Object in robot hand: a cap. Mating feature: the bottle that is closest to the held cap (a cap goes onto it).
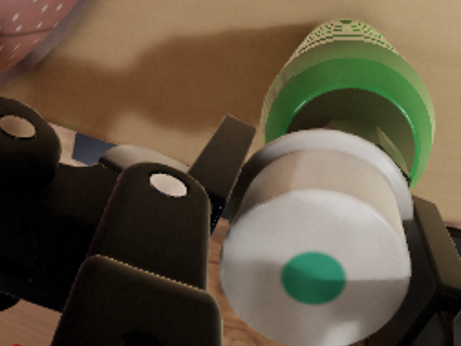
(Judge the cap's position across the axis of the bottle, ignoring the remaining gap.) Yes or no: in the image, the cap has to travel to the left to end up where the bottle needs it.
No
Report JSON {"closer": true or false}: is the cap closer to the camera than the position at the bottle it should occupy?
{"closer": true}
